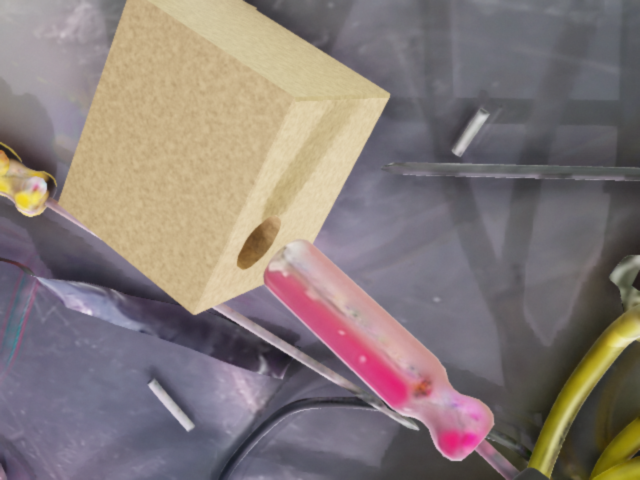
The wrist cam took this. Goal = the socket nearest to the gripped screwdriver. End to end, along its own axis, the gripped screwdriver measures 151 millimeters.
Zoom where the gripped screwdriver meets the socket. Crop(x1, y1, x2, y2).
crop(140, 100, 520, 480)
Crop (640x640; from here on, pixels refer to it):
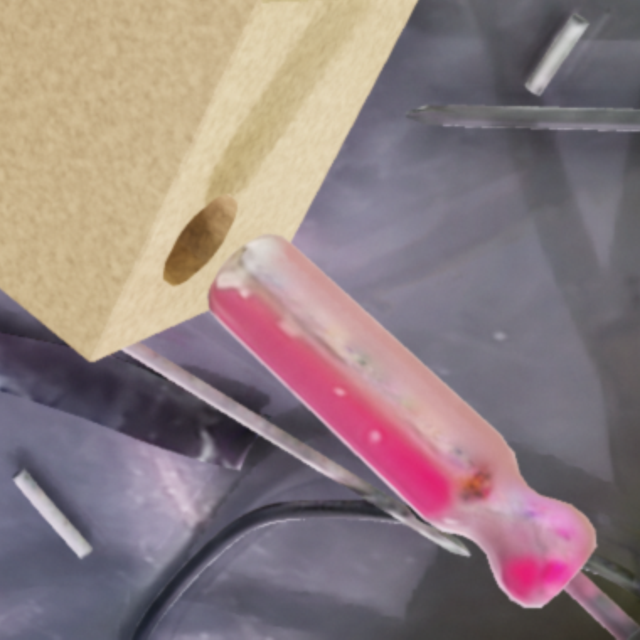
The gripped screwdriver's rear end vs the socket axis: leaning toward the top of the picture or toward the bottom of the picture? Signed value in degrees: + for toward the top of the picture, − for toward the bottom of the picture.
-6
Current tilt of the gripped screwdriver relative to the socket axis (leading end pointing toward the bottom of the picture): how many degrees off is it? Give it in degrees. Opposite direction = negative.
-6
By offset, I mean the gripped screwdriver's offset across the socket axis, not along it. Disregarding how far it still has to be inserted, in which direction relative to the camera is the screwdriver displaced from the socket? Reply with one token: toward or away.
toward
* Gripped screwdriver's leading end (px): (232, 261)
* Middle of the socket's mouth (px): (201, 240)
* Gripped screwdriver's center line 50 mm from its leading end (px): (475, 489)
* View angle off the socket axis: 69 deg
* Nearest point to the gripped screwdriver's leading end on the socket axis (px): (239, 269)
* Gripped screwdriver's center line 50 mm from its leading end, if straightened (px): (498, 460)
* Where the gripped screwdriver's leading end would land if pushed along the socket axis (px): (193, 231)
